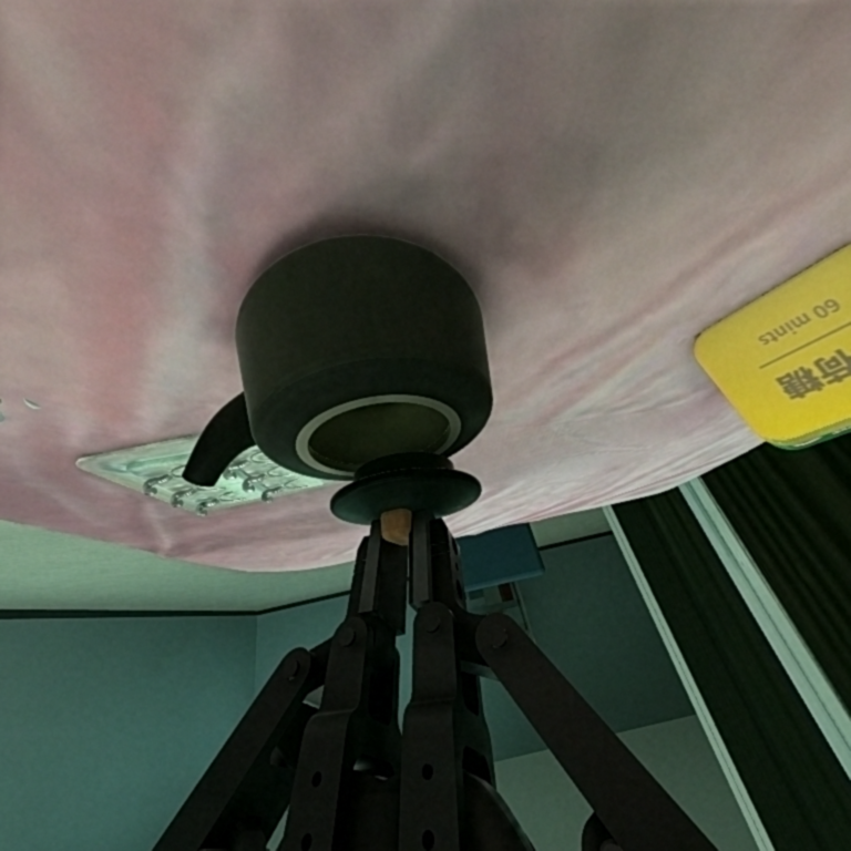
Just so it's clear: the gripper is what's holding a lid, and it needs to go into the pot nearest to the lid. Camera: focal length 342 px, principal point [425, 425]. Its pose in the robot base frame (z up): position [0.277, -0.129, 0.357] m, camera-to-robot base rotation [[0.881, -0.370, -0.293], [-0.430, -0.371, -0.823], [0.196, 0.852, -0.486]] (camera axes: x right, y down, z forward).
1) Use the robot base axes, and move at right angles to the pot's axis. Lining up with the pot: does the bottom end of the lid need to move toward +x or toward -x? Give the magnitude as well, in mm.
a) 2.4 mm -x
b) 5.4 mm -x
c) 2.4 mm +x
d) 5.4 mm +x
d

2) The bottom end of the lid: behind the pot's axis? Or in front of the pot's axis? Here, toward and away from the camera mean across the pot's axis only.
behind

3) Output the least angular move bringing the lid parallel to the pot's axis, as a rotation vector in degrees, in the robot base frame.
[2, 3, 0]

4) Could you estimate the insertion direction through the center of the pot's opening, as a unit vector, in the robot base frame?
[0.00, 0.00, -1.00]

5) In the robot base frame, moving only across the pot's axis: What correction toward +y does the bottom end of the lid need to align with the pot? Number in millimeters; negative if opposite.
25.2

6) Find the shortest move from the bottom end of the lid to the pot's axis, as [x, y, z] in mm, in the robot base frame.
[5.4, 25.2, 0.0]

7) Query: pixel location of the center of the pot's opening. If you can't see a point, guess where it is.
[382, 443]

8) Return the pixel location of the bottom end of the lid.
[404, 473]

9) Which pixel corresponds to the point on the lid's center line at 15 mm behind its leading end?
[408, 508]

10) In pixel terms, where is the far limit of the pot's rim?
[388, 470]

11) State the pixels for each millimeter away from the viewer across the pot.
1.3

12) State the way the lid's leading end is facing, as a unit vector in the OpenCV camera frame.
[-0.13, -0.86, 0.50]

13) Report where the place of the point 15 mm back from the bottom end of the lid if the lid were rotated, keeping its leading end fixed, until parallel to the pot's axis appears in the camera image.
[410, 508]

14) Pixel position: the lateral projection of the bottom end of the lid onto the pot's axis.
[383, 450]

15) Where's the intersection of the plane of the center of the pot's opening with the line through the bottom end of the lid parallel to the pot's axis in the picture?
[403, 467]
